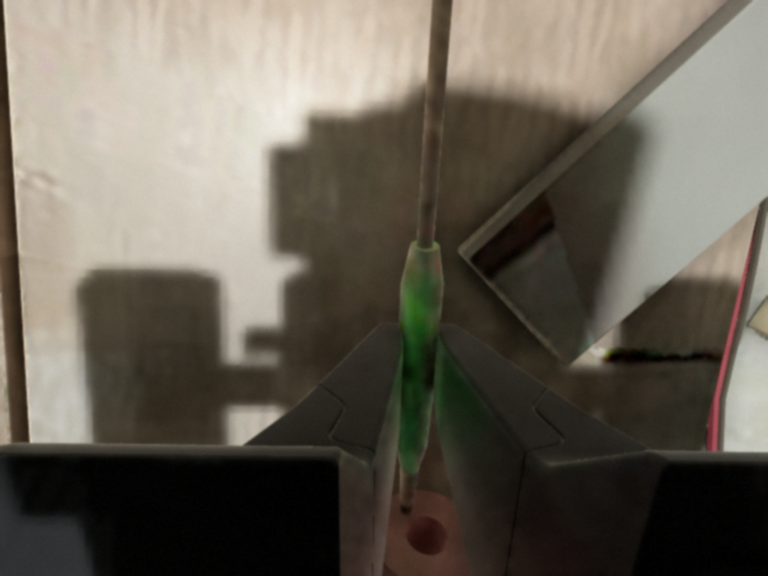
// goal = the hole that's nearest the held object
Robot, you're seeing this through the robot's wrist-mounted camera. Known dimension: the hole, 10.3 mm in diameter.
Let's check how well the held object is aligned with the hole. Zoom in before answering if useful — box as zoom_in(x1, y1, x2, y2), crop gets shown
zoom_in(310, 386, 500, 576)
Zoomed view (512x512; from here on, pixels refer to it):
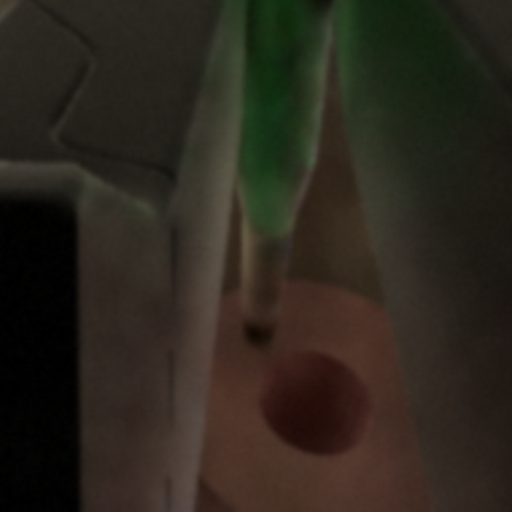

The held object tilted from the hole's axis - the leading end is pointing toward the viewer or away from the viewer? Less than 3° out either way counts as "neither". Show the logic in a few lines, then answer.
Leading end at (259, 334)
30 mm back along its center line: (277, 82)
If it were straight, that would be at (322, 84)
The difference has a component of 9.5 px toward the viewer
At about 8.4 px/mm, that's 9.5 / 8.4 = 1.1 mm
Its back end leans asin(1.1 / 30) = 2° that way, so its leading end points away from the viewer
=> neither

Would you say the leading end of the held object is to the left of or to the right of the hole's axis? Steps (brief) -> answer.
Leading end at (259, 334), hole at (314, 401)
Gap along the axis ≈ 1.2 mm
Pushed straight in, it lands at (256, 344)
Its miss has a component of 71.2 px to the left
Scale that way ≈ 11.46 px/mm
Offset = 71.2 / 11.46 = 6.2 mm
=> Left

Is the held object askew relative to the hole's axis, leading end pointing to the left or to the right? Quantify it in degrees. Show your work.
Leading end at (259, 334)
30 mm back along its center line: (277, 82)
If it were straight, that would be at (322, 84)
The difference has a component of 44.1 px to the left
At about 12.63 px/mm, that's 44.1 / 12.63 = 3.5 mm
Its back end leans asin(3.5 / 30) = 7° that way, so its leading end points to the right
=> 7° right

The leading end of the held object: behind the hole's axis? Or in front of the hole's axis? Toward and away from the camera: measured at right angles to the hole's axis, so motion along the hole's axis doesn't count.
Behind

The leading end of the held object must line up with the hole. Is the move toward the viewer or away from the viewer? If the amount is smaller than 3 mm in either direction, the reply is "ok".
Toward
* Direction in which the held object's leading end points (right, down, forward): [-0.03, 0.87, 0.49]
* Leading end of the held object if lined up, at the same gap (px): (317, 392)
